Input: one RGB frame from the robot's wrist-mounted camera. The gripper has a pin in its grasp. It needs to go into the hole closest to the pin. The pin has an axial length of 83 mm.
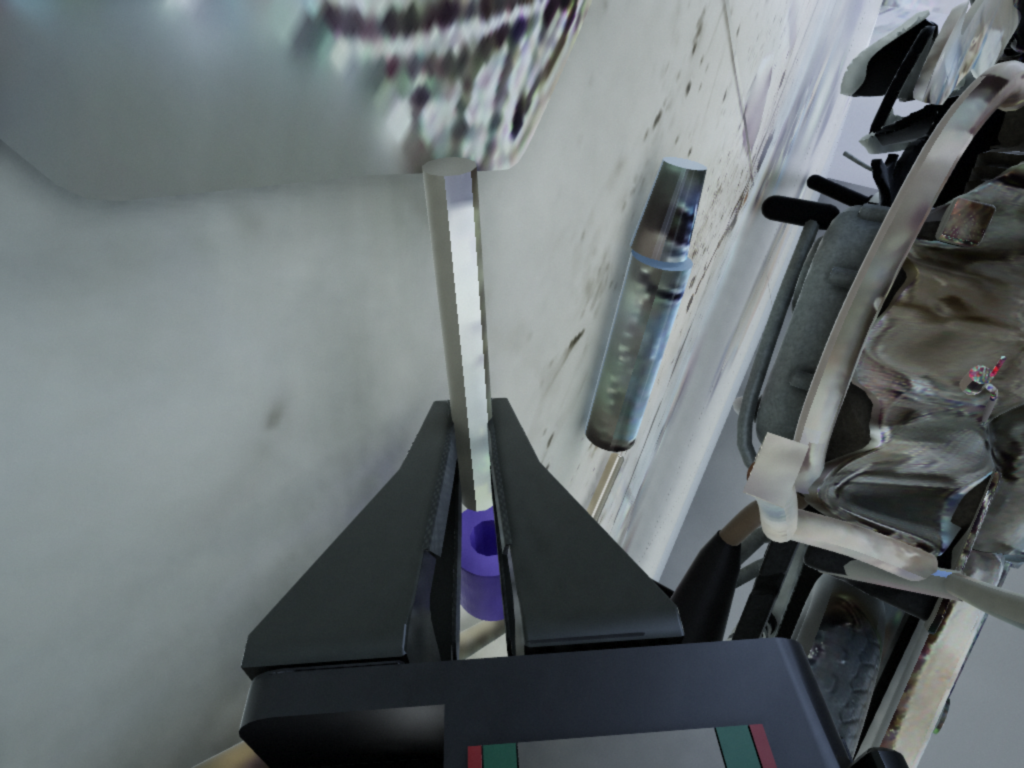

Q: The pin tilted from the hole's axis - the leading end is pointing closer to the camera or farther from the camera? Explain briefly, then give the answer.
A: If it were straight, the pin would be seen about 33° from end-on
It's seen about 41° from end-on
Its back end leans 41 - 33 = 8° farther from the camera, so its leading end points closer to the camera
Final answer: closer
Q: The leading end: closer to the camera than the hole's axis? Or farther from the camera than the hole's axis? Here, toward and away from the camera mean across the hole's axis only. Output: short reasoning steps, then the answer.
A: Leading end at (479, 497), hole at (489, 537)
Gap along the axis ≈ 16.4 mm
Pushed straight in, it lands at (481, 530)
Its miss has a component of 8.2 px farther from the camera
Scale that way ≈ 3.29 px/mm
Offset = 8.2 / 3.29 = 2.5 mm
Final answer: farther
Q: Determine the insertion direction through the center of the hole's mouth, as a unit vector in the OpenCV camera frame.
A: [0.00, 0.69, 0.73]
